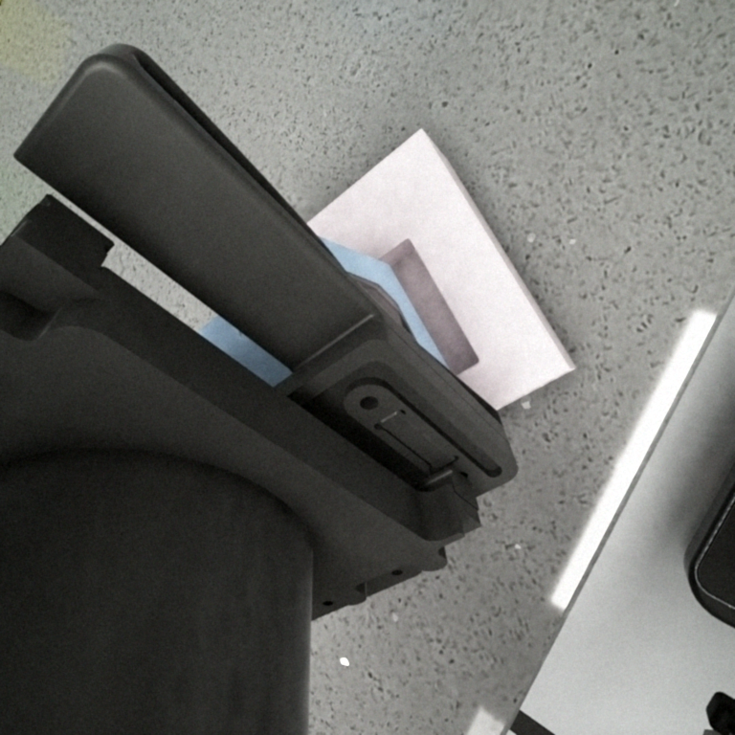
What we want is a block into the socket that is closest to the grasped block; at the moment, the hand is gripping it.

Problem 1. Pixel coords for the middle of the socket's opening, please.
(385, 335)
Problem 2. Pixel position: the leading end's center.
(368, 359)
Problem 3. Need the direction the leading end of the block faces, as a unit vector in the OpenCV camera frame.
[0.44, -0.02, 0.90]
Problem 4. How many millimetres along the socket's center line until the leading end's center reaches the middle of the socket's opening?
3 mm
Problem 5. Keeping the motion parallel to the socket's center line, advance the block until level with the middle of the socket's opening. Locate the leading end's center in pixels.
(371, 359)
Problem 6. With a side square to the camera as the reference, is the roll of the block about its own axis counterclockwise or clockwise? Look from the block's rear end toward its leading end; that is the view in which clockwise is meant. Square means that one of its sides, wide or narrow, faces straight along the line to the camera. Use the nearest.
counterclockwise
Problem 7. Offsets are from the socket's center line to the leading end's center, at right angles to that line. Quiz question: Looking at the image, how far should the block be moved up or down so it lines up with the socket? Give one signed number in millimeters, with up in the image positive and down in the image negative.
+10 mm
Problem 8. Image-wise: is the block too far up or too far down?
Too far down
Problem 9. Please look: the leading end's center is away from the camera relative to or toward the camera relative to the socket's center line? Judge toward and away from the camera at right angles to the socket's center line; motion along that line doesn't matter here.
away
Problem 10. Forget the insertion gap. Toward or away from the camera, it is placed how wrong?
Too far away from the camera
